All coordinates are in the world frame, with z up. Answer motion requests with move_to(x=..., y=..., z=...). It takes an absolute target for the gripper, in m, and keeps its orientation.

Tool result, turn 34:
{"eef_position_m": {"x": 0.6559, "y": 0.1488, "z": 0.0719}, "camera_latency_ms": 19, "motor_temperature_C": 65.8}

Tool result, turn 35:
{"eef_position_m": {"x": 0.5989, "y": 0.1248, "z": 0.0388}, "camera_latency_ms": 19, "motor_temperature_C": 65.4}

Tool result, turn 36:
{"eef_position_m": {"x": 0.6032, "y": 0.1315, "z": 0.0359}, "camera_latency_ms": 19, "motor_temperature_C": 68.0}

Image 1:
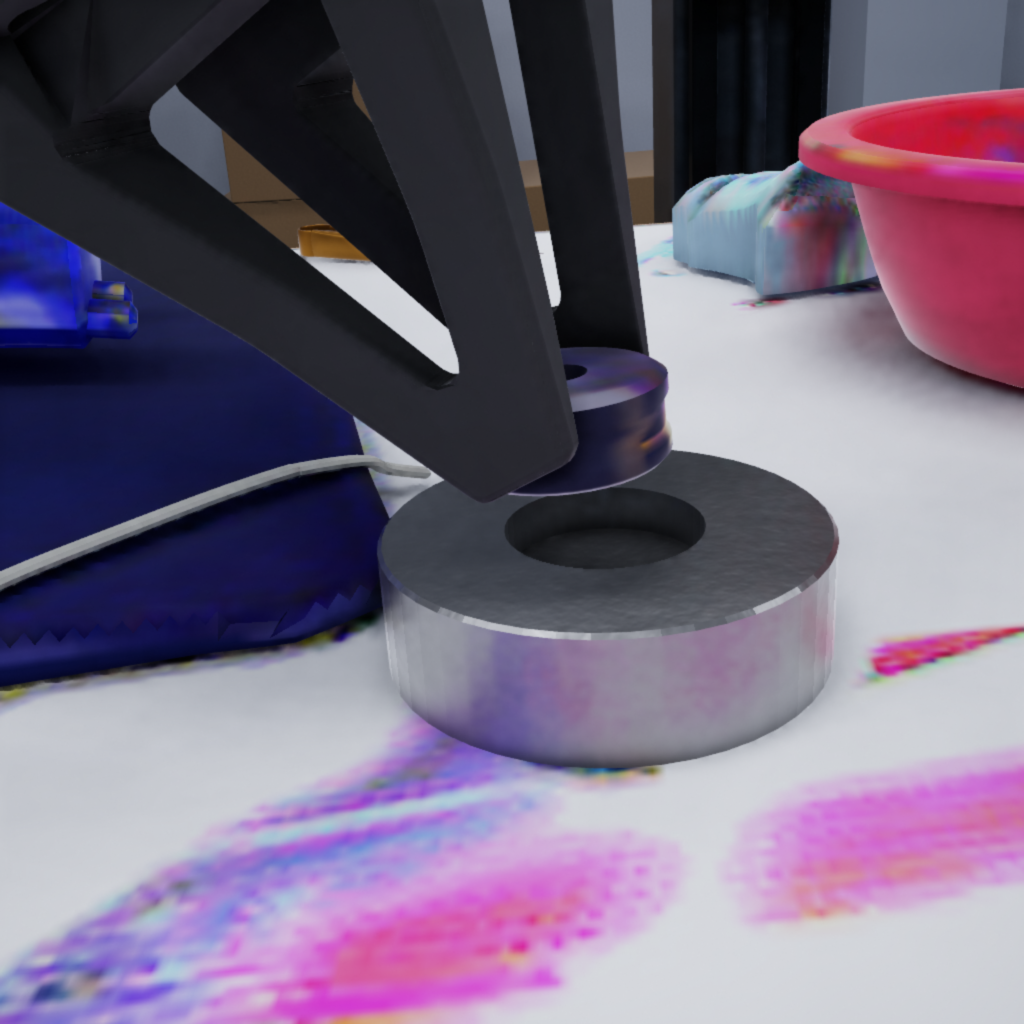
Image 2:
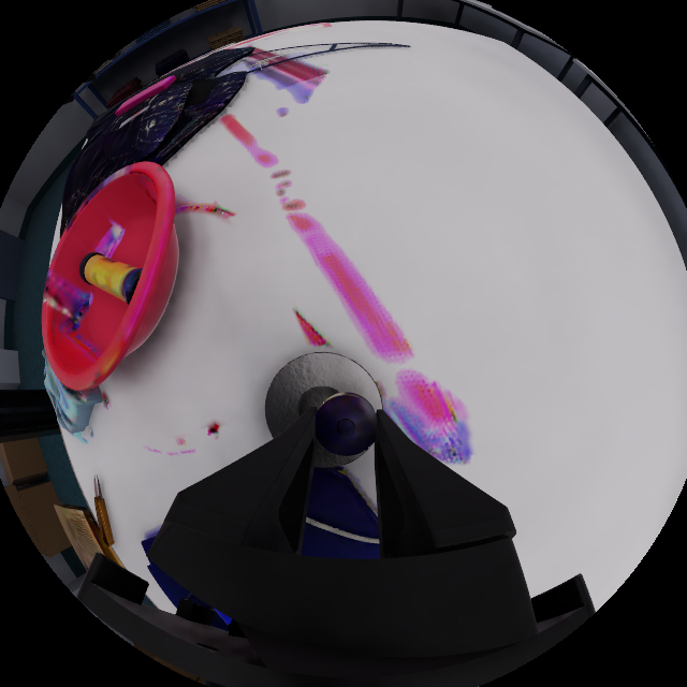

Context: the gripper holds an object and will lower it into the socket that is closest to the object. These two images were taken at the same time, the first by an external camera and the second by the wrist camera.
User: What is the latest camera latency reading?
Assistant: 19 ms
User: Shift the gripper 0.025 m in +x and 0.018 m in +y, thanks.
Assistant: move_to(x=0.6282, y=0.1495, z=0.0359)
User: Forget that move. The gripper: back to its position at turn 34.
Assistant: move_to(x=0.6559, y=0.1488, z=0.0719)
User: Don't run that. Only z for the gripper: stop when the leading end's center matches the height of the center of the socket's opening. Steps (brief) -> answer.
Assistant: Now at {"x": 0.6032, "y": 0.1315, "z": 0.0359}
Move by {"x": 0.0000, "y": 0.0000, "z": -0.0147}
x: 0.6032 + 0.0000 = 0.6032
y: 0.1315 + 0.0000 = 0.1315
z: 0.0359 - 0.0147 = 0.0212
=> move_to(x=0.6032, y=0.1315, z=0.0212)
